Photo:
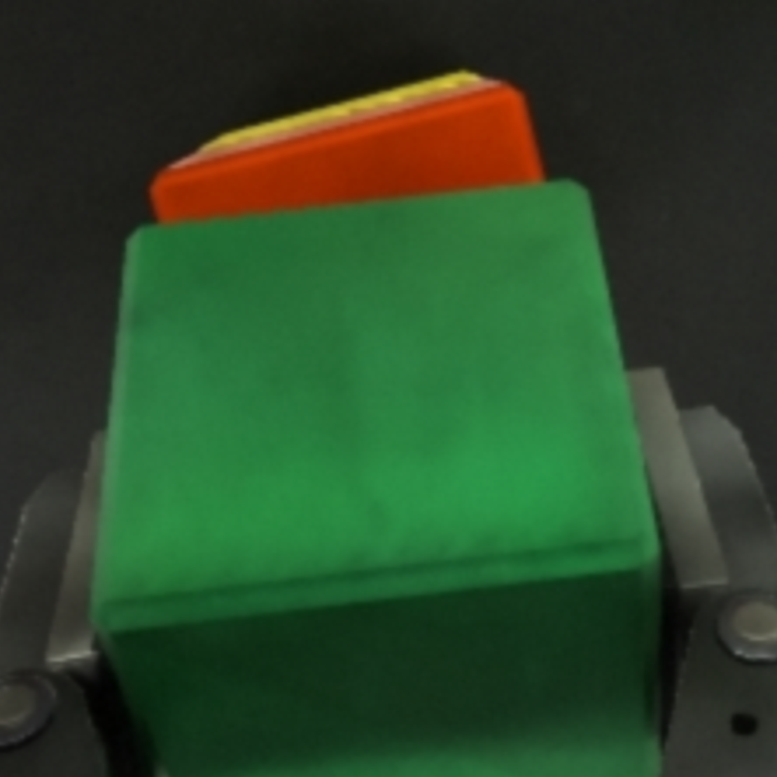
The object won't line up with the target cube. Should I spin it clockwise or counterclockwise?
Spin it 7° counterclockwise.
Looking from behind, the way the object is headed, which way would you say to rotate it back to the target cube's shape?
Counterclockwise.
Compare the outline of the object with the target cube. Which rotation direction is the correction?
Counterclockwise
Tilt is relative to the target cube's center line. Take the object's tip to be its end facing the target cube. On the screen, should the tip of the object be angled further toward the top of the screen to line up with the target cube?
No
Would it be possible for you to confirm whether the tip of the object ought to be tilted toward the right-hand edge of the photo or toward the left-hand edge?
It ought to be tilted toward the right-hand edge.
